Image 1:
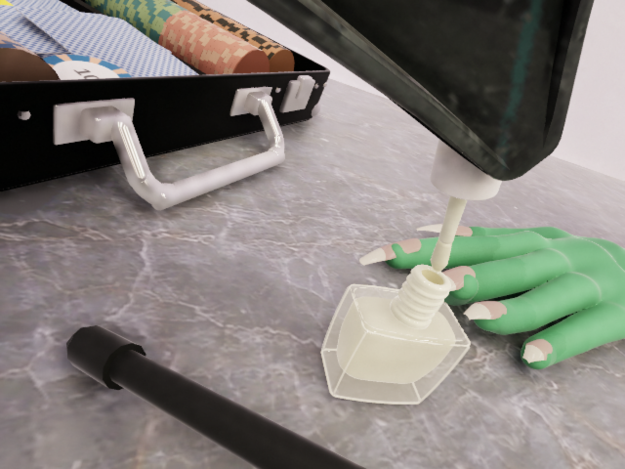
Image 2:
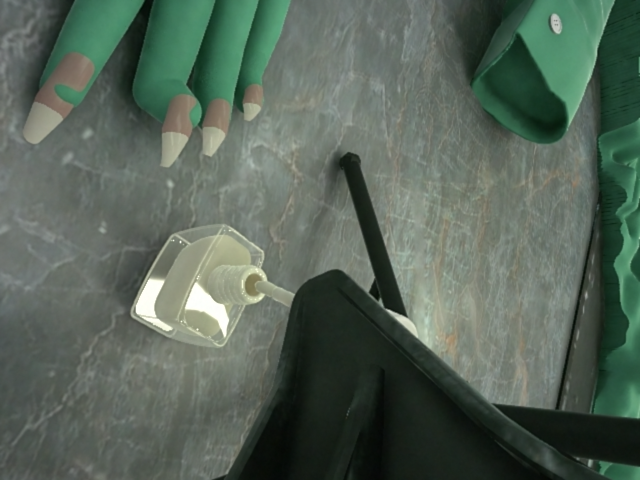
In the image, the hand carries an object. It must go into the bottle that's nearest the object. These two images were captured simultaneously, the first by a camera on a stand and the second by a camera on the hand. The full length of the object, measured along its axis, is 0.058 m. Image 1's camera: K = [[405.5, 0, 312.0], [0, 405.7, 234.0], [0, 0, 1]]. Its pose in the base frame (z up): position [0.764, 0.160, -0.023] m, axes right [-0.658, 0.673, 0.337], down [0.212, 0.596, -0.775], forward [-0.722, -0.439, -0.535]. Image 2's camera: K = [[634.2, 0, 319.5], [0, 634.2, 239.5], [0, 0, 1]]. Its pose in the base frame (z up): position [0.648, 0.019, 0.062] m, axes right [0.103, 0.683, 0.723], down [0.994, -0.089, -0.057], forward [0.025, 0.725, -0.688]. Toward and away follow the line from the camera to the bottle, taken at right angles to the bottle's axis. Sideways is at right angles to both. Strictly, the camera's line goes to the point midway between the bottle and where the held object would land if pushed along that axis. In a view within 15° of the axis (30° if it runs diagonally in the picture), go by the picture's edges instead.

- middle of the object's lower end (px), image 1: [436, 269]
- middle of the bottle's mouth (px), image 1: [433, 276]
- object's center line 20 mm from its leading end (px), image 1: [455, 208]
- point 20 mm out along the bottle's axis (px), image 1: [472, 218]
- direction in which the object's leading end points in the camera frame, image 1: [-0.04, 0.80, 0.60]
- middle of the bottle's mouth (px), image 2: [254, 285]
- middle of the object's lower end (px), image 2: [258, 284]
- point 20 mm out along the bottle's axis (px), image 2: [302, 284]
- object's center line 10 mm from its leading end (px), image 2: [276, 293]
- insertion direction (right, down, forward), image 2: [-0.72, 0.06, 0.69]
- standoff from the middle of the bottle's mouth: 2.3 mm
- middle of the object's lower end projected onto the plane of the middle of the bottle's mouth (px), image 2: [253, 284]
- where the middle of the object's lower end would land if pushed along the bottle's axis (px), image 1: [432, 275]
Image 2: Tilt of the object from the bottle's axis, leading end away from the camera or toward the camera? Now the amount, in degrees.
9 degrees away
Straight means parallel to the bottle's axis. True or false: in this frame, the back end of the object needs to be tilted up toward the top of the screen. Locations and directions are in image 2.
True
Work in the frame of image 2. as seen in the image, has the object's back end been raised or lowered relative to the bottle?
it's been lowered.
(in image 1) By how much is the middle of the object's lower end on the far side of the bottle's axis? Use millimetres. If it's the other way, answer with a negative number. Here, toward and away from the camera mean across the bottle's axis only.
+0.4
